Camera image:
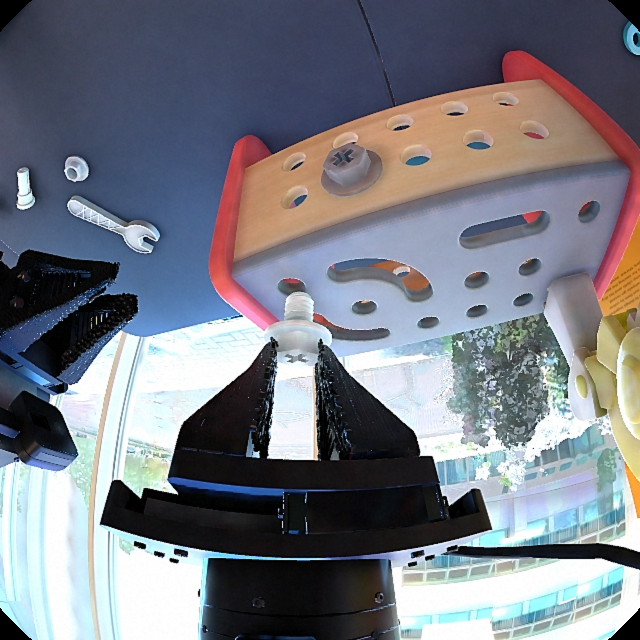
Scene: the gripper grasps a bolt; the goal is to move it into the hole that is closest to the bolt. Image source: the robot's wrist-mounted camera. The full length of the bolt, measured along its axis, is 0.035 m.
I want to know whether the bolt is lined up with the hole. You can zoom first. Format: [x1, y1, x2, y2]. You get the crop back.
[240, 260, 380, 400]
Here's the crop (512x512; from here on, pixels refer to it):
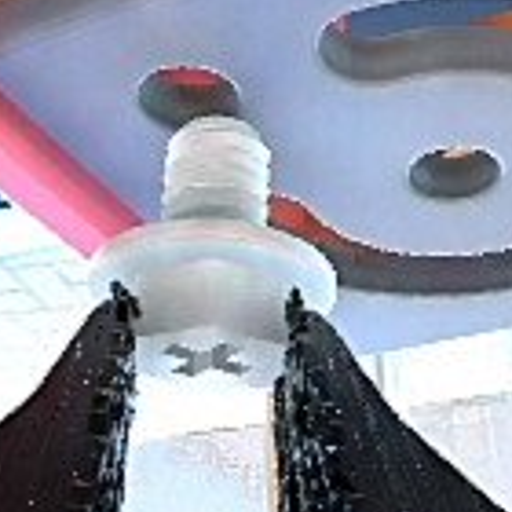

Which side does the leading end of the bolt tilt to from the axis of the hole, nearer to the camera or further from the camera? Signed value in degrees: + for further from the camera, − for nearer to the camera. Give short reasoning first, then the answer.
Leading end at (215, 141)
30 mm back along its center line: (206, 325)
If it were straight, that would be at (206, 324)
The difference has a component of 1.0 px further from the camera
At about 3.18 px/mm, that's 1.0 / 3.18 = 0.3 mm
Its back end leans asin(0.3 / 30) = 1° that way, so its leading end points nearer to the camera
So: -1

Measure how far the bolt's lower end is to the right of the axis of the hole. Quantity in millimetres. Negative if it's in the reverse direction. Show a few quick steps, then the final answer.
Leading end at (215, 141), hole at (188, 100)
Gap along the axis ≈ 6.8 mm
Pushed straight in, it lands at (217, 104)
Its miss has a component of 30.0 px to the right
Scale that way ≈ 6.6 px/mm
Offset = 30.0 / 6.6 = 4.5 mm
So: +4.5

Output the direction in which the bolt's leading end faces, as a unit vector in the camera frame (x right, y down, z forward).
[0.01, -0.86, 0.51]

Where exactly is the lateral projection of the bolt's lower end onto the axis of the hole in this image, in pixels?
(185, 136)
